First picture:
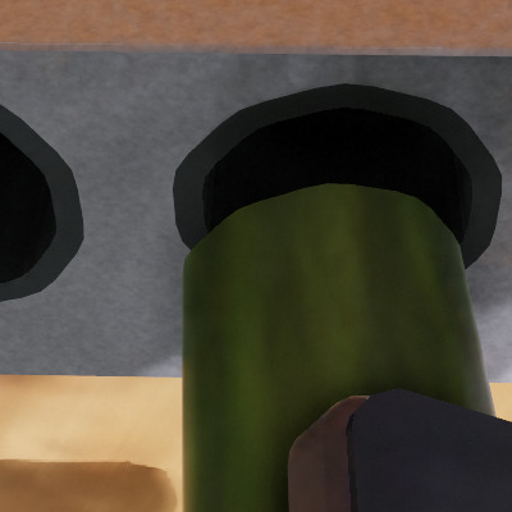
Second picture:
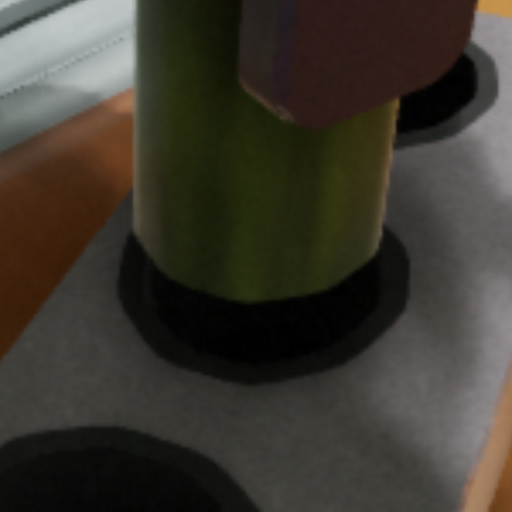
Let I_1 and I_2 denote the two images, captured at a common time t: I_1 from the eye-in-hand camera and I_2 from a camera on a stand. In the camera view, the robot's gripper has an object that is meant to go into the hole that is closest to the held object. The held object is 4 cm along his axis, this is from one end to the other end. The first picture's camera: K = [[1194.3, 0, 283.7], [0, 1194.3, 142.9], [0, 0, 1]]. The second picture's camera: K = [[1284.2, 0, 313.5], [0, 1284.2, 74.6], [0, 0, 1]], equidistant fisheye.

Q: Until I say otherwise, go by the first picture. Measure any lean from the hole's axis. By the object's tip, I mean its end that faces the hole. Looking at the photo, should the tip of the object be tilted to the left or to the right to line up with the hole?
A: To the right.
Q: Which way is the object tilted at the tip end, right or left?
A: Left
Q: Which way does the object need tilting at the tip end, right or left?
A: Right
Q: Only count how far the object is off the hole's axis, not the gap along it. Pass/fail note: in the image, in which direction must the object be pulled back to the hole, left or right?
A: Right
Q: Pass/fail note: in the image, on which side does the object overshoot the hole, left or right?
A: Left
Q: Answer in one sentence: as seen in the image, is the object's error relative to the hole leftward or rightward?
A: Its error is leftward.
